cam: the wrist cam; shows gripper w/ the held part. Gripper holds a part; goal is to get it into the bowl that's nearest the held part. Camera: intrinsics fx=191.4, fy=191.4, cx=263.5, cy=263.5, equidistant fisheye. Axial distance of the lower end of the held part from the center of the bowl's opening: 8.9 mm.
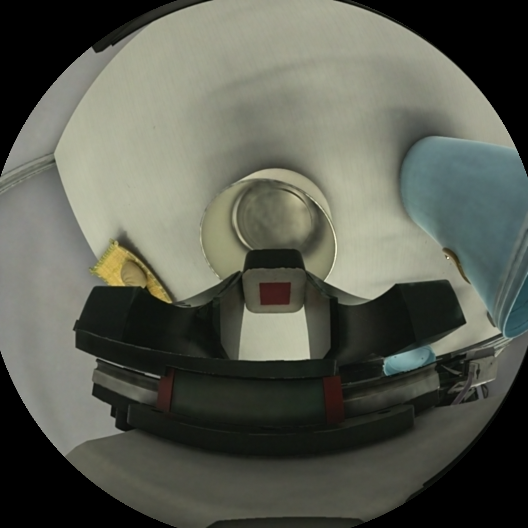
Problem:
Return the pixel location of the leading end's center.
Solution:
[273, 271]
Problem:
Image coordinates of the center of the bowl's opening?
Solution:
[263, 251]
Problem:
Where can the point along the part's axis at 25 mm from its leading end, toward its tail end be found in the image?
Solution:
[274, 293]
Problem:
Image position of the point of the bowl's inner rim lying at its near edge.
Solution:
[286, 185]
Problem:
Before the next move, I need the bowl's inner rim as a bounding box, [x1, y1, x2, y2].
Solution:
[200, 180, 334, 301]
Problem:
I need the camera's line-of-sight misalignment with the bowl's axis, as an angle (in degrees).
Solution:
34 degrees
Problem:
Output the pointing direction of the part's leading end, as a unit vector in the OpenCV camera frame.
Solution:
[0.02, -0.56, 0.83]
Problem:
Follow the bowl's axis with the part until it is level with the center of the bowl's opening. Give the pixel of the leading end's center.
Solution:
[275, 265]
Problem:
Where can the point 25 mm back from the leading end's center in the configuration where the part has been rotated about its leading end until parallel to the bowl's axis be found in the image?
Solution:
[266, 293]
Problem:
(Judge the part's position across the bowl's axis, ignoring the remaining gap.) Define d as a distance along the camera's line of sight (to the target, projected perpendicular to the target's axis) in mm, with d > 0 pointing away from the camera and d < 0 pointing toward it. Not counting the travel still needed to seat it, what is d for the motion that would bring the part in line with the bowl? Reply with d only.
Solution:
-8.2
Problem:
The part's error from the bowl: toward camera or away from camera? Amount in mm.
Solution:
Away from camera, 8.2 mm.
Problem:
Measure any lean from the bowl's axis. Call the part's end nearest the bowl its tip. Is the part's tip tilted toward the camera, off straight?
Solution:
No.
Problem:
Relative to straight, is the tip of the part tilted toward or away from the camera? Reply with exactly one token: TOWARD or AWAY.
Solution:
AWAY
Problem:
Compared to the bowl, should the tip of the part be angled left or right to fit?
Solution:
Right.
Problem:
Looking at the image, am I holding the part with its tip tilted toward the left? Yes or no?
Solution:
Yes
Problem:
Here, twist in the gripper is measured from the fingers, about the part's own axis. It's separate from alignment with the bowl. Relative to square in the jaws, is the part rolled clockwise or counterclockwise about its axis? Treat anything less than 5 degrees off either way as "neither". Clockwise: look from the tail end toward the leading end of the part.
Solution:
neither
